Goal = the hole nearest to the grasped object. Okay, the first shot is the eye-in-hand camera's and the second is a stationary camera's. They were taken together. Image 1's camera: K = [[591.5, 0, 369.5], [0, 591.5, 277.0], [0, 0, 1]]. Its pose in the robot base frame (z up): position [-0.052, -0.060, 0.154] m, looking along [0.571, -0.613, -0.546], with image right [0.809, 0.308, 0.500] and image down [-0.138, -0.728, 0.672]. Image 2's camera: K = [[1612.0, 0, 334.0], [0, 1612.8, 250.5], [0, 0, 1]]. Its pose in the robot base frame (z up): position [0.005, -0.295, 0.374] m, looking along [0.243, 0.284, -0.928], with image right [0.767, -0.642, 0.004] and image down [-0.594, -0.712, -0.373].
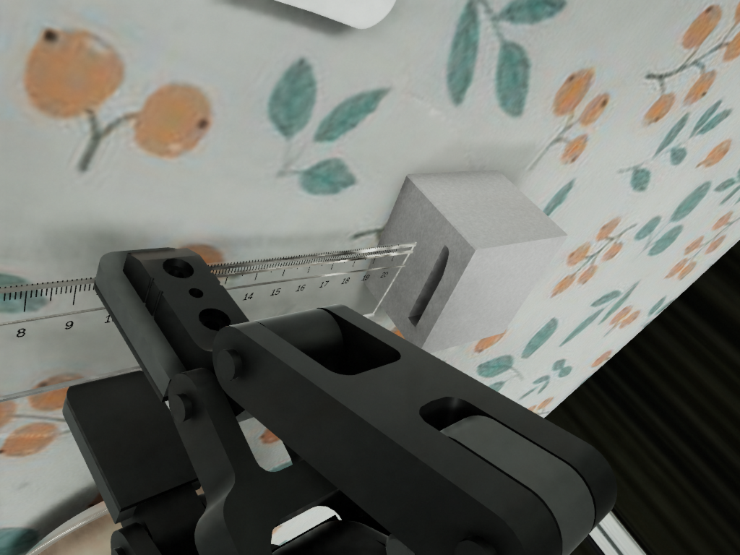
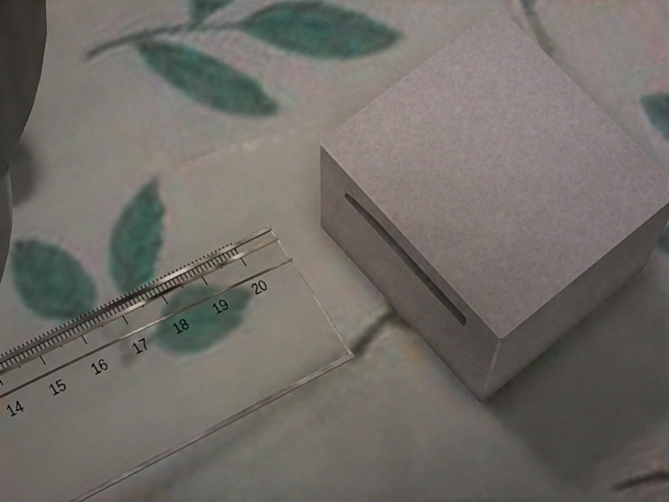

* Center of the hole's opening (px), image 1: (429, 288)
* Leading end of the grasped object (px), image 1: (394, 280)
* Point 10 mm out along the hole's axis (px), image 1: (410, 292)
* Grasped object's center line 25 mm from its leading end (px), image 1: (347, 289)
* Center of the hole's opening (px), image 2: (404, 256)
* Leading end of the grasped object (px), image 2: (312, 289)
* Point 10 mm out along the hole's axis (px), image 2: (370, 283)
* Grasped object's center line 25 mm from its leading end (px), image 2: (215, 338)
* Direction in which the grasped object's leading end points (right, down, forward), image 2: [0.85, -0.43, 0.32]
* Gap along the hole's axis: 20.7 mm
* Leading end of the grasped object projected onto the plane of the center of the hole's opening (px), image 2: (382, 234)
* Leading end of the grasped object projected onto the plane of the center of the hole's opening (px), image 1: (435, 273)

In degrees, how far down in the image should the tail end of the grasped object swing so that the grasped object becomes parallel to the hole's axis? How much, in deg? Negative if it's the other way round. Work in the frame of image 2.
10

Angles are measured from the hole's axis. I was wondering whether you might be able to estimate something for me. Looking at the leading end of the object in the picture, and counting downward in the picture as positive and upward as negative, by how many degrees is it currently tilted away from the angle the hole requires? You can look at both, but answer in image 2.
+10°

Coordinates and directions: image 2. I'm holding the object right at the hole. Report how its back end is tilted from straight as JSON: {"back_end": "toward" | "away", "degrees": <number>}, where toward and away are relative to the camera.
{"back_end": "toward", "degrees": 5}

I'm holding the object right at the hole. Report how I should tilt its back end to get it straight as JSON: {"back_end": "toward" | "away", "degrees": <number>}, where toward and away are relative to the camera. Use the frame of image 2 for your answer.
{"back_end": "away", "degrees": 5}

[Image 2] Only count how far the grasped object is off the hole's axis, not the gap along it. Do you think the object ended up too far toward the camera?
No

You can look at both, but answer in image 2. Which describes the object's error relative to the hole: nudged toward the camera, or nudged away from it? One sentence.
It's nudged away from the camera.

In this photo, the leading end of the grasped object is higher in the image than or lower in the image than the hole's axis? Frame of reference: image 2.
Higher

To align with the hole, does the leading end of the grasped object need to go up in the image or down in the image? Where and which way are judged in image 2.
Down

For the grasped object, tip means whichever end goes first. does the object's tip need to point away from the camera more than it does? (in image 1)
no

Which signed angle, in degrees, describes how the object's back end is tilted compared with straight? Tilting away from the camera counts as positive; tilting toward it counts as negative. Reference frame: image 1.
-12°
